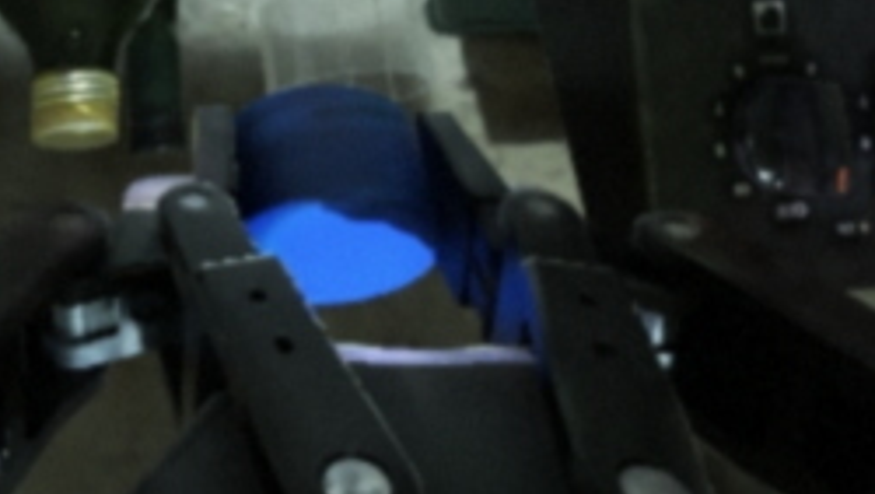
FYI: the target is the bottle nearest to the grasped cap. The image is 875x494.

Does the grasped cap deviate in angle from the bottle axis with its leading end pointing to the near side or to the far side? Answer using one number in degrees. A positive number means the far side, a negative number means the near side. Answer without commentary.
+25
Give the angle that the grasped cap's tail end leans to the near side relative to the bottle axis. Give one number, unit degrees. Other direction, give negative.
+25
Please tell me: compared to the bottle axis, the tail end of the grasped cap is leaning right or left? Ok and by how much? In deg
0°
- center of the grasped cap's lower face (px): [315, 143]
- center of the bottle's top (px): [350, 92]
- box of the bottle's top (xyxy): [268, 68, 434, 112]
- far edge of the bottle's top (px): [350, 110]
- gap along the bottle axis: 10.3 mm
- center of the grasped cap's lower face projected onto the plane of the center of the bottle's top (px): [309, 96]
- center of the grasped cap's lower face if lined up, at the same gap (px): [357, 139]
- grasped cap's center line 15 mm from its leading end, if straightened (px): [324, 215]
